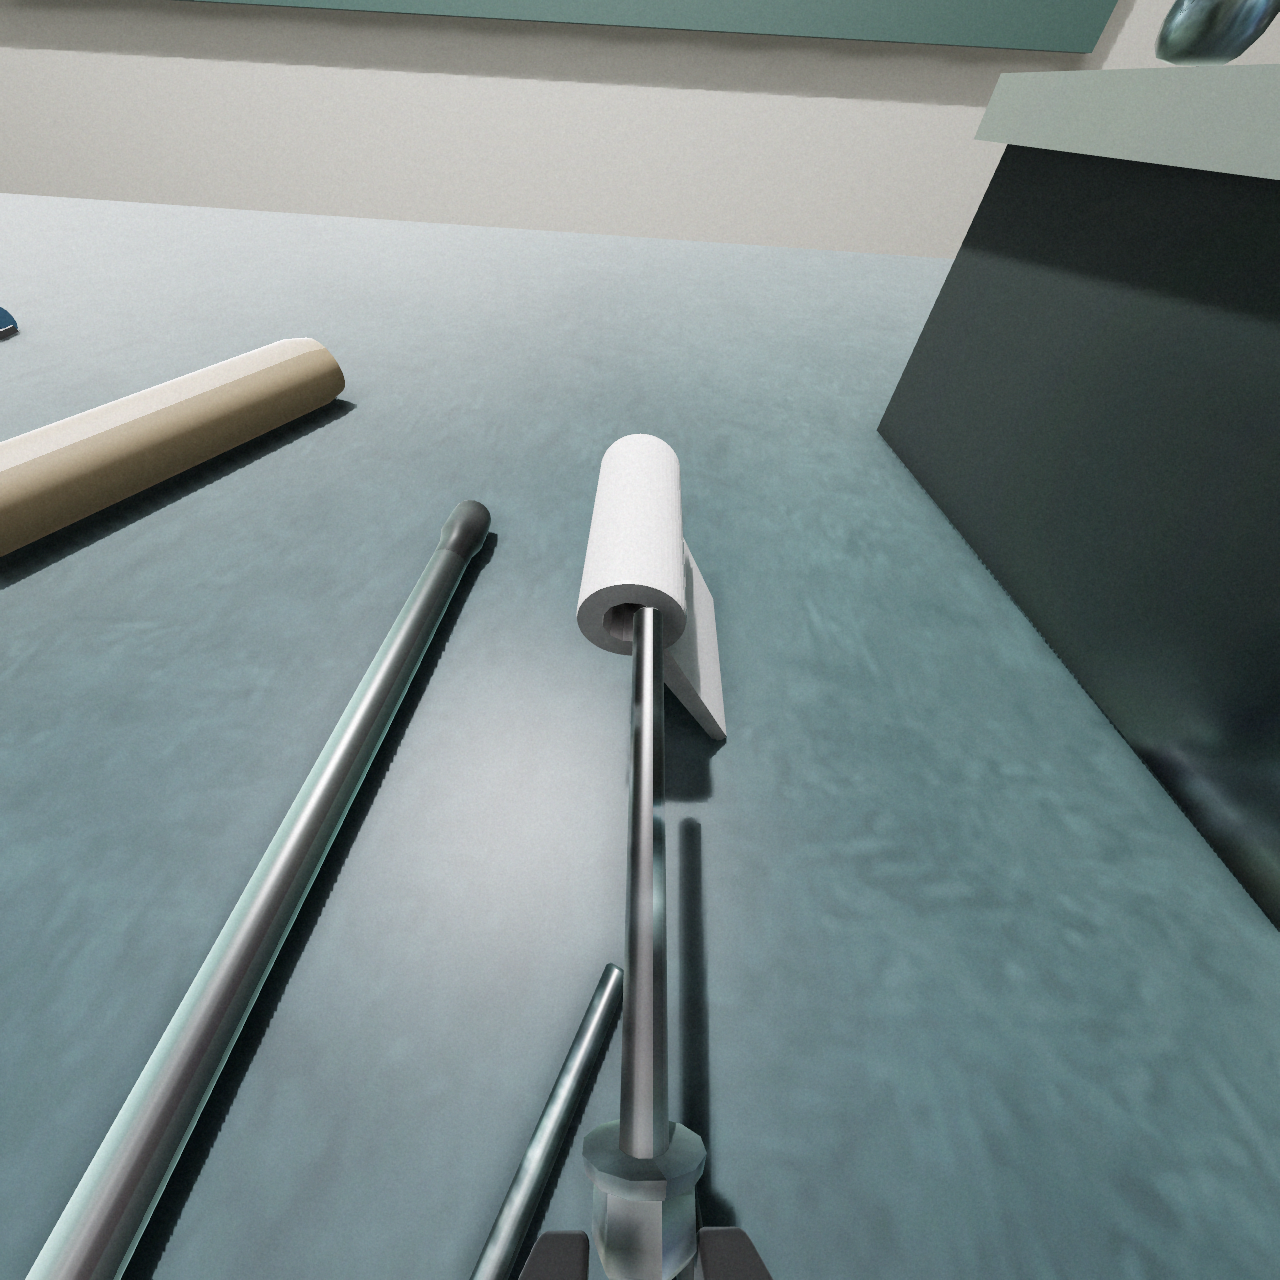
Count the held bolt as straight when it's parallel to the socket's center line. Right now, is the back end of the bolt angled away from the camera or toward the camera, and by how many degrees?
Away from the camera, 10 degrees

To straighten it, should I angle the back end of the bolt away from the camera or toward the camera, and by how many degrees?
Toward the camera, 10 degrees

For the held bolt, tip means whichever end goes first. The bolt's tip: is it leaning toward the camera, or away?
toward

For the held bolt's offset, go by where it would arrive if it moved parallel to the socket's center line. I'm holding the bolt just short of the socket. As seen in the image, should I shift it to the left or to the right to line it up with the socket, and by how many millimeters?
To the left, 3 mm

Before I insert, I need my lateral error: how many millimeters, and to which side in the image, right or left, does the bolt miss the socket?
3 mm, right

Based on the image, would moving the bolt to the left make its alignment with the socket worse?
No

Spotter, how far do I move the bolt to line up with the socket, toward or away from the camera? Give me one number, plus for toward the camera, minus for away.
-7 mm

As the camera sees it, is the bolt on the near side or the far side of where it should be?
the near side

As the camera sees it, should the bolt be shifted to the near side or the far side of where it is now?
the far side
